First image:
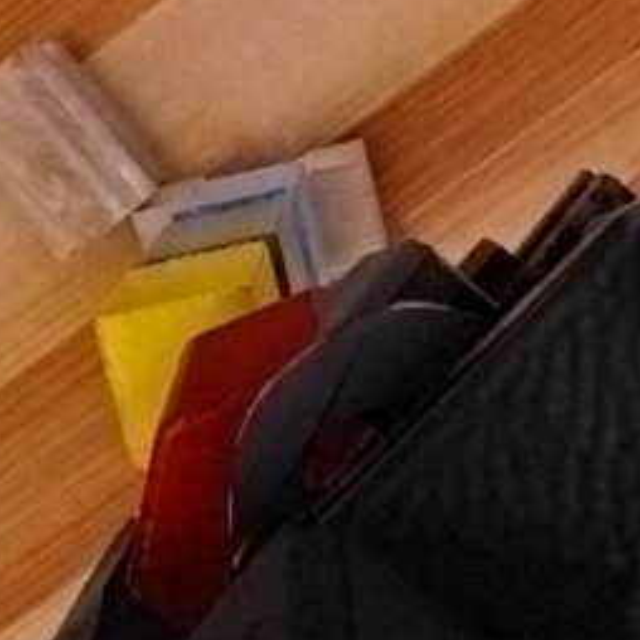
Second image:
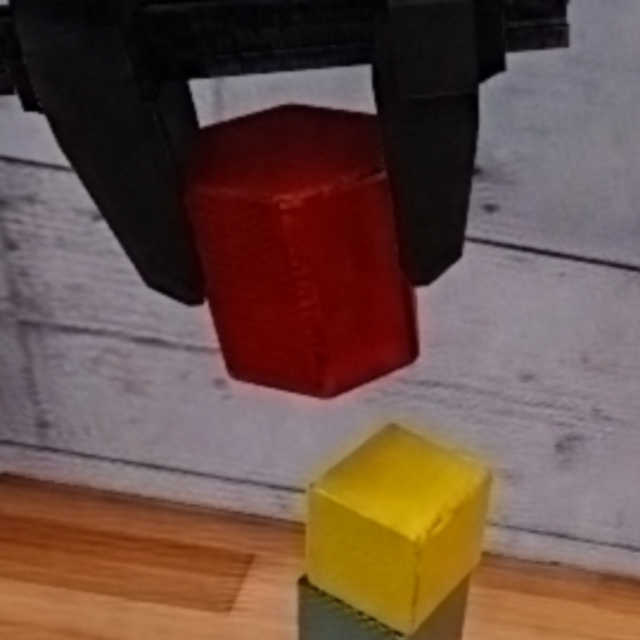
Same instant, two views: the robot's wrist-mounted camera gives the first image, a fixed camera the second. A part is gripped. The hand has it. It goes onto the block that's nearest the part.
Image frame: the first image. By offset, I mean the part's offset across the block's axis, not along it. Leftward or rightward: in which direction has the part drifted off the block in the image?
Rightward
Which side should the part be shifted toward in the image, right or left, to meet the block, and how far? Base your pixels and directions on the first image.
Left, 19.0 mm
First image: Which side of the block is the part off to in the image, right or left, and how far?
Right, 19.0 mm
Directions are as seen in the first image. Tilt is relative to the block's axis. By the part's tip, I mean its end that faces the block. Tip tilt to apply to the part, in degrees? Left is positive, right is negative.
-3.3°
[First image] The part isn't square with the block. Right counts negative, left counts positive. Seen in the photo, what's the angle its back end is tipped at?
-3.3°
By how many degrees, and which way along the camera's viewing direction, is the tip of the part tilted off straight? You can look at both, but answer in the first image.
9.6° away from the camera
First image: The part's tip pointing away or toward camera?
away
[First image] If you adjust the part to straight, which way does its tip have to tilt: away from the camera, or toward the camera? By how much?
Toward the camera, 9.6 degrees
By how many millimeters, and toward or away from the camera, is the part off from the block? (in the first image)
9.8 mm toward the camera.
